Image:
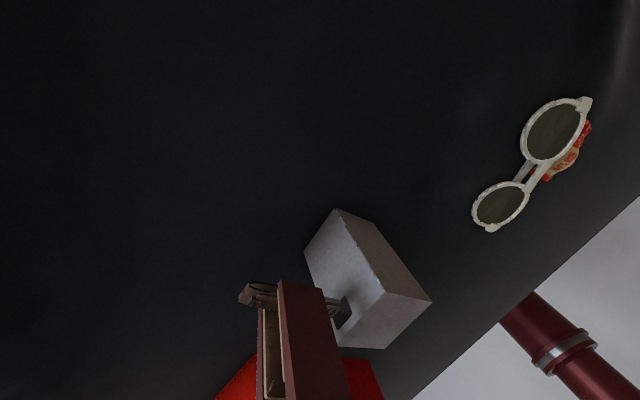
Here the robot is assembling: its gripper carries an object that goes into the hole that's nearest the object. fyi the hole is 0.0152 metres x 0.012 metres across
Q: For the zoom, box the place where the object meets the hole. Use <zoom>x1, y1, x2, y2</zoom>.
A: <zoom>290, 240, 390, 340</zoom>
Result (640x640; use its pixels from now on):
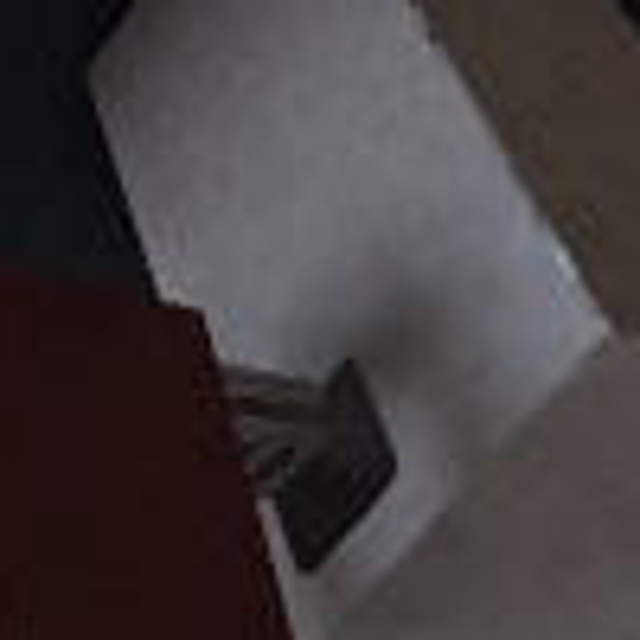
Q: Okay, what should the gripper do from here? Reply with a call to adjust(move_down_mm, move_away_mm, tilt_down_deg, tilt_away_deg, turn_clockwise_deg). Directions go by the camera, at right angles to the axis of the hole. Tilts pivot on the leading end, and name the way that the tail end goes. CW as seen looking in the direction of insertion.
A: adjust(1.6, -1.6, 0, 0, -6)
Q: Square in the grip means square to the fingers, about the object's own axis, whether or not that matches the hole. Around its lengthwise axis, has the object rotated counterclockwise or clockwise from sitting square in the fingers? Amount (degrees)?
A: 0°
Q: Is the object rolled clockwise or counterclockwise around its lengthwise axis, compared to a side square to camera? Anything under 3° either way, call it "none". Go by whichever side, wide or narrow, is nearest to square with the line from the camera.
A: Counterclockwise
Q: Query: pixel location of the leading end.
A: (295, 441)
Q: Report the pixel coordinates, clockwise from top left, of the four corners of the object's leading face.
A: (255, 439), (317, 379), (337, 443), (273, 503)
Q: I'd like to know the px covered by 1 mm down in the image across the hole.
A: 12.6
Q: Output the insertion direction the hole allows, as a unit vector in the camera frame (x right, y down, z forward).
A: [0.80, 0.33, 0.50]
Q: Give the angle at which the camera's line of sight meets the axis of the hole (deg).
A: 50
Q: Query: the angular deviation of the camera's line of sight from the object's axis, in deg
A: 51
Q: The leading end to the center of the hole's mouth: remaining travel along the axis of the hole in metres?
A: 0.0025 m
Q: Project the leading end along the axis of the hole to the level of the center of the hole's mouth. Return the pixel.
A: (317, 444)
